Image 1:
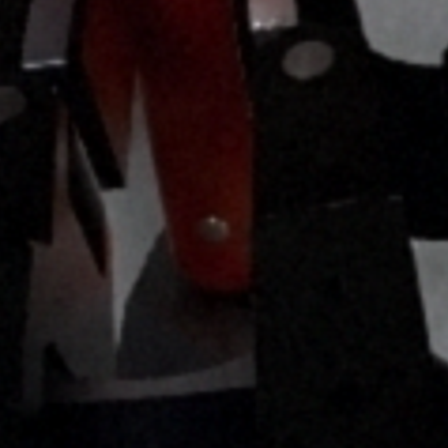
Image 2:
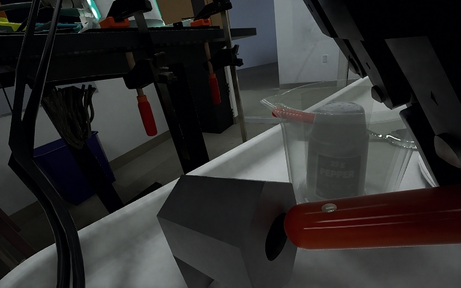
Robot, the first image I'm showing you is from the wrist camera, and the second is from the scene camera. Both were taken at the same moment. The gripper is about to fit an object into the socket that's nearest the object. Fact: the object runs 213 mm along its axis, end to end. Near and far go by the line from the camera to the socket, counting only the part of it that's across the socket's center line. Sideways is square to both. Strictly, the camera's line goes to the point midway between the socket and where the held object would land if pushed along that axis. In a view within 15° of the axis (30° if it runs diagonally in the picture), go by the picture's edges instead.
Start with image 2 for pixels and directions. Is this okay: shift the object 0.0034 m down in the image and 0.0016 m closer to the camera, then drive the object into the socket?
No. Tilt the object's rear end 17 deg down in the image and 6 deg closer to the camera, pivoting on its leading end. Then make that move, and push it straight in.
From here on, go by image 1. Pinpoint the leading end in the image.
(235,280)
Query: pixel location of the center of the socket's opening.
(257,286)
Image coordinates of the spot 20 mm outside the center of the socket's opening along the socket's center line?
(281,189)
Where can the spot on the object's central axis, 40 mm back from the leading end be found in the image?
(195,78)
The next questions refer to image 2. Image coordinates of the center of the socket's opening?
(278,235)
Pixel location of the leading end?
(284,226)
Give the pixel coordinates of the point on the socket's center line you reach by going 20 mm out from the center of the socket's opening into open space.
(341,252)
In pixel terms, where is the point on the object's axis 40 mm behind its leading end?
(429,215)
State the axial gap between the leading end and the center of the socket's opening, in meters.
0.0012 m
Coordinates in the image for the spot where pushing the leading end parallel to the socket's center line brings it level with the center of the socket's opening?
(281,225)
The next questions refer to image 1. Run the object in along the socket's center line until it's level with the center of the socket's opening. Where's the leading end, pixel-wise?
(233,286)
